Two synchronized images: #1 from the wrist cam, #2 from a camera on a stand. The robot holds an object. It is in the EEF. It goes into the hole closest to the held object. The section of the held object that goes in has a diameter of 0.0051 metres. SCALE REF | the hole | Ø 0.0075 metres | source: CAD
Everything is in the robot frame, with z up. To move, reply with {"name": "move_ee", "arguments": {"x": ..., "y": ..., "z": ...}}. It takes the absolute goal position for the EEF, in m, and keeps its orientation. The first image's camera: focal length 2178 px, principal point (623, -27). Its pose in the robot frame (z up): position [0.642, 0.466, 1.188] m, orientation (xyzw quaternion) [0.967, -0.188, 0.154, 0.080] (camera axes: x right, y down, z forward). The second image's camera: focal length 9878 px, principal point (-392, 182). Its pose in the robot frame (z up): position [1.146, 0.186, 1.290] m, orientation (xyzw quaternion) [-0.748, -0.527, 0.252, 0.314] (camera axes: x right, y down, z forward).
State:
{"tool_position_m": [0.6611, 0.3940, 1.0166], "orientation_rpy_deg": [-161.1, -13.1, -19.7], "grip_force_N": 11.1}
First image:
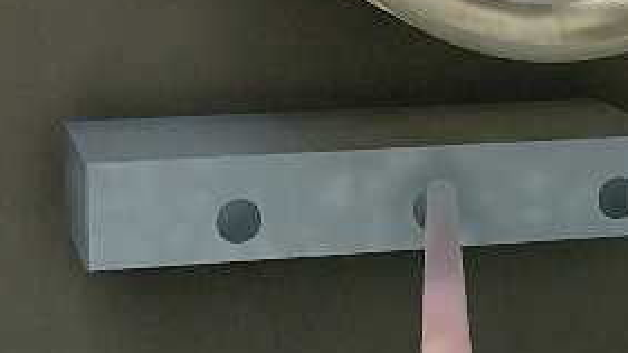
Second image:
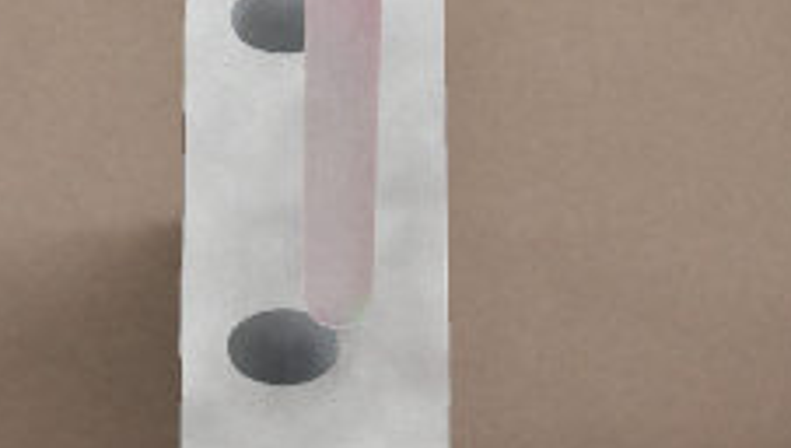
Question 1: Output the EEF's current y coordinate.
0.3940
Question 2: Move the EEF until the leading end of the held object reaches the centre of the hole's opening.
{"name": "move_ee", "arguments": {"x": 0.6594, "y": 0.3908, "z": 1.0137}}
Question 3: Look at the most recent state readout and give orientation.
[-161.1, -13.1, -19.7]
